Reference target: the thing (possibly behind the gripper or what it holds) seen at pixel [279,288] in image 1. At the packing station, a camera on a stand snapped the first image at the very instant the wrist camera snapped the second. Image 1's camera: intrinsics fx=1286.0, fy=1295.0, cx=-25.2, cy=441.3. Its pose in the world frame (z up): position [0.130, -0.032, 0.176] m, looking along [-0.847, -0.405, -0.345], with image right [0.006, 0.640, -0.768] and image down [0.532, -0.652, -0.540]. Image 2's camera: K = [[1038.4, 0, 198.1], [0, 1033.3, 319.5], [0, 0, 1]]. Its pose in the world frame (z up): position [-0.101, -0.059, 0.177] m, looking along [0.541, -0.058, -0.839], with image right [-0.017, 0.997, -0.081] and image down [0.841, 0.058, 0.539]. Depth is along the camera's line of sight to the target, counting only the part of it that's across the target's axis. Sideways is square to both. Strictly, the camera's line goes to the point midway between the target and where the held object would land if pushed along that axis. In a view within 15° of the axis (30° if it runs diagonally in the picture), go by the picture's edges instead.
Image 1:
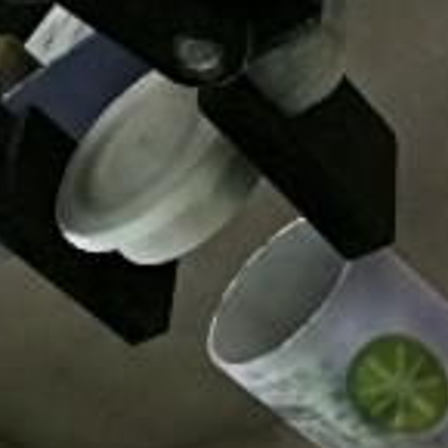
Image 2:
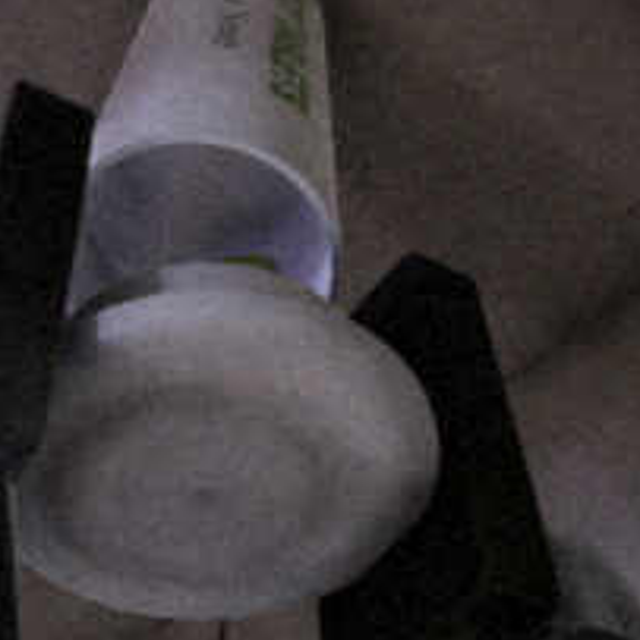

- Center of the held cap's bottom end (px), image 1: x=192, y=188
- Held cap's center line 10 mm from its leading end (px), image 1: x=149, y=143
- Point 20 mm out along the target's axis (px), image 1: x=186, y=208
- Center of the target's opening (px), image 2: x=194, y=269
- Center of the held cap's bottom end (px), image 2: x=205, y=392
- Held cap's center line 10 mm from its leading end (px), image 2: x=209, y=482
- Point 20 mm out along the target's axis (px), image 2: x=175, y=385
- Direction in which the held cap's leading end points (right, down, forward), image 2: [-0.02, -0.64, 0.77]
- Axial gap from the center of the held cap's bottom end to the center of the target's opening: 21.4 mm
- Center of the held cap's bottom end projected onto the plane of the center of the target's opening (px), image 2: x=221, y=266
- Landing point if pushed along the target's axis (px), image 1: x=292, y=274
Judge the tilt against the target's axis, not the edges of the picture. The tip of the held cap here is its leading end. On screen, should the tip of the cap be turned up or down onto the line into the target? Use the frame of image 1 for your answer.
up
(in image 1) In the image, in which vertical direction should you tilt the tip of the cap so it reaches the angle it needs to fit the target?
Up
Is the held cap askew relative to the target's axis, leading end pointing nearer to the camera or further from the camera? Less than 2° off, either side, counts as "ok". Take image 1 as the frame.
Further
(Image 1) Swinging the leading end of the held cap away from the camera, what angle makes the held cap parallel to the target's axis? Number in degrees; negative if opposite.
-8
